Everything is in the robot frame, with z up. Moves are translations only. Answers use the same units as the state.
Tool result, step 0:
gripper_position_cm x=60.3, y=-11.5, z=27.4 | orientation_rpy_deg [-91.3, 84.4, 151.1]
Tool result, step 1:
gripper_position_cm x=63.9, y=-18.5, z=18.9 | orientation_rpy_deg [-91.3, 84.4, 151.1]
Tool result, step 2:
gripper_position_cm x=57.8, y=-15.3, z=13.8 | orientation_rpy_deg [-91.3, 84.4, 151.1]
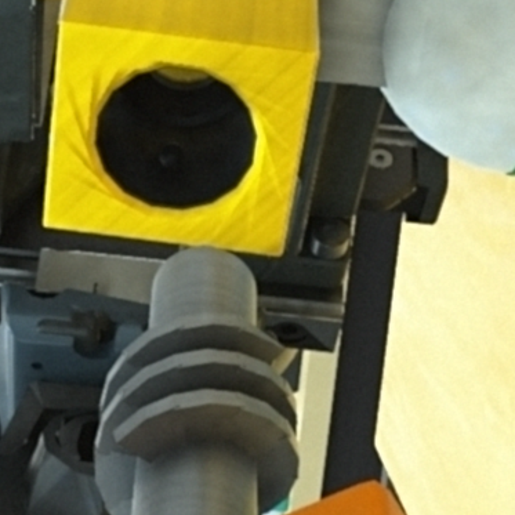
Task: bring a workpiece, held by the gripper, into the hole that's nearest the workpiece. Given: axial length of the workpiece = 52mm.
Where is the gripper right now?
x=57.8, y=-15.3, z=13.8
